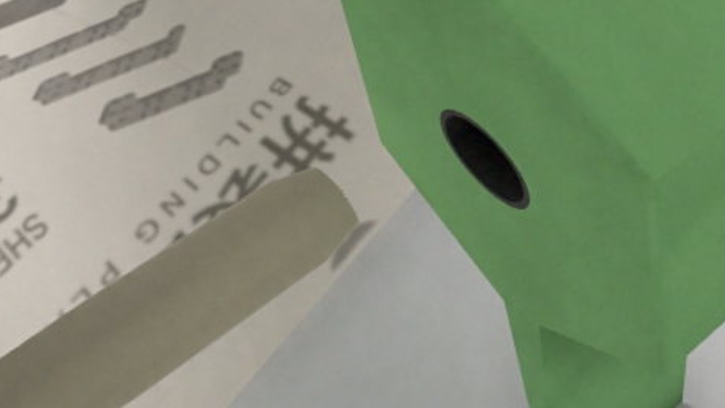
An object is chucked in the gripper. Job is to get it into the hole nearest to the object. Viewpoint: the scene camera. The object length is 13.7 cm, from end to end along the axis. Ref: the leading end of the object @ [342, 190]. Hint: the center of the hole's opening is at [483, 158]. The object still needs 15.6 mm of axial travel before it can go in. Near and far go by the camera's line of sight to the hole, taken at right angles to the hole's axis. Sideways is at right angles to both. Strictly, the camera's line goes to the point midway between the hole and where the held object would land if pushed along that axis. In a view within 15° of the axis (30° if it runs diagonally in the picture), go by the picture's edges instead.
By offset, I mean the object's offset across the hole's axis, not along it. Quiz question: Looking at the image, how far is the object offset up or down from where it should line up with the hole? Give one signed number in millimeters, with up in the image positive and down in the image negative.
+5.9 mm
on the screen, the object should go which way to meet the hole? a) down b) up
a
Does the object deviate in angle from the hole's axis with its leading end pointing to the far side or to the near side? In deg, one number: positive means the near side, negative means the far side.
1
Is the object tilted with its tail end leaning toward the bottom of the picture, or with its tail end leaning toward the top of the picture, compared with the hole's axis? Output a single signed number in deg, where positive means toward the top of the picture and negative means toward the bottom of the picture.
0
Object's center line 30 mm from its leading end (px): [91, 361]
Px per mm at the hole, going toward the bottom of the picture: 8.9
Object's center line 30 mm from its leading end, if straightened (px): [91, 360]
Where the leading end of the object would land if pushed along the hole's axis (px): [453, 114]
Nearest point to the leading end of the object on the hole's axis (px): [373, 236]
